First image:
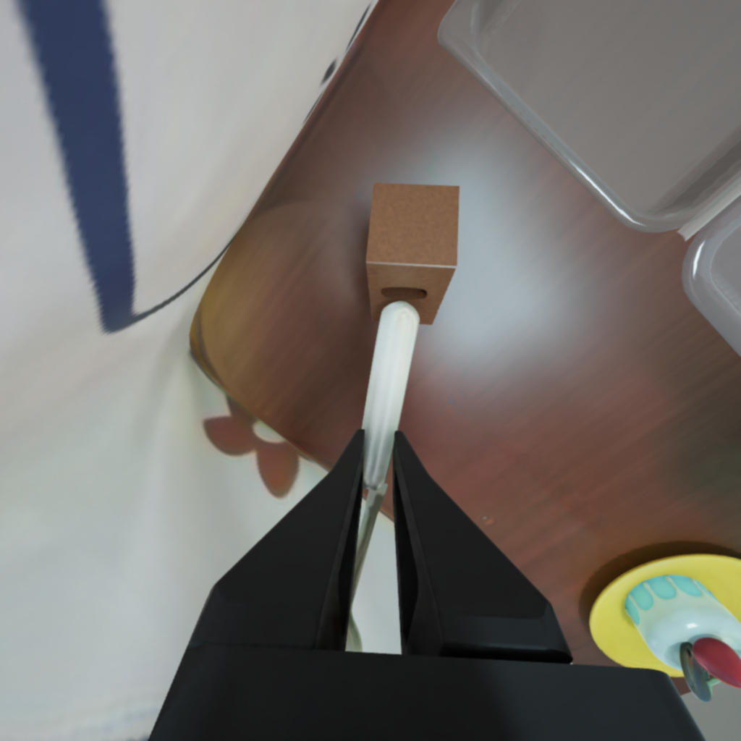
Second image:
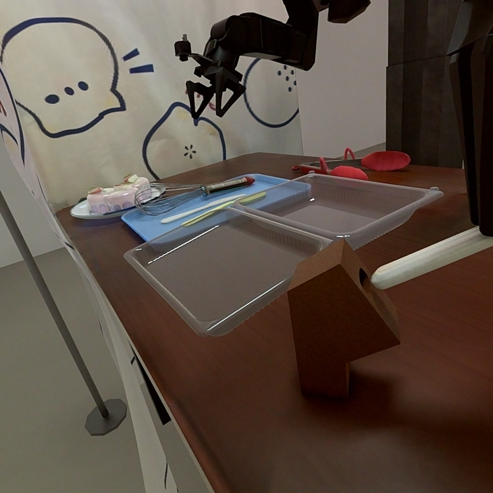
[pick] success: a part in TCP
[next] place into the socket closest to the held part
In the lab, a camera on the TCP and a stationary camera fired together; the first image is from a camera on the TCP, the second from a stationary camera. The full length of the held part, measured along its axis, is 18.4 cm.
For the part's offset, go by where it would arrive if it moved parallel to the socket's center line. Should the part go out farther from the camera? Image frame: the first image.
No
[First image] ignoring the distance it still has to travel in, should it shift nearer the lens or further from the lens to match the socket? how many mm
nearer the lens, 2.7 mm
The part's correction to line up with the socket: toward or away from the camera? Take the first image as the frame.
Toward
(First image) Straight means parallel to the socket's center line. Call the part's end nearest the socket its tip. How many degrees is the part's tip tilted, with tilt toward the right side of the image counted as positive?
6°
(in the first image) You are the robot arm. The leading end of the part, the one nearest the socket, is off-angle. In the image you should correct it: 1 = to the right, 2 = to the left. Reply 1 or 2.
2
